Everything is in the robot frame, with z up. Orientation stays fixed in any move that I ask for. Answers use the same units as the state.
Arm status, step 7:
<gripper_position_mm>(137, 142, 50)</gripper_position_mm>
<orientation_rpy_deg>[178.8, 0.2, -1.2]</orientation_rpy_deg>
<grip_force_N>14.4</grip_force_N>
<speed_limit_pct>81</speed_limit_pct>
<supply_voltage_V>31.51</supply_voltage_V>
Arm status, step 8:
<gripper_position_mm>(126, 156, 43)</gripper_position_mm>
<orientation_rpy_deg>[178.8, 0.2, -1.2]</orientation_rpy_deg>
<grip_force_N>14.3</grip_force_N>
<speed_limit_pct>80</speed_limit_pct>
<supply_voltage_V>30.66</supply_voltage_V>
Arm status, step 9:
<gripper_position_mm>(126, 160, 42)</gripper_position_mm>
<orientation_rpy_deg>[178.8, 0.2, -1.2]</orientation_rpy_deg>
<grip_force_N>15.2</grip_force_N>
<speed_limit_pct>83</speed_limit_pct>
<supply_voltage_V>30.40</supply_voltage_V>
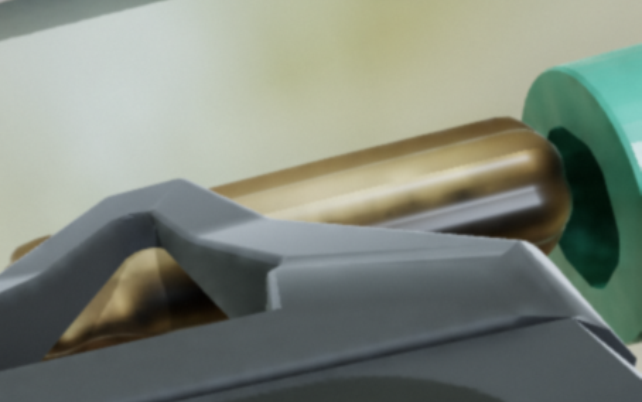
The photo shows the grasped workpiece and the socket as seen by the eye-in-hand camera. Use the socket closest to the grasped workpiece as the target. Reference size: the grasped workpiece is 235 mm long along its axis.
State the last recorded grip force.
15.2 N
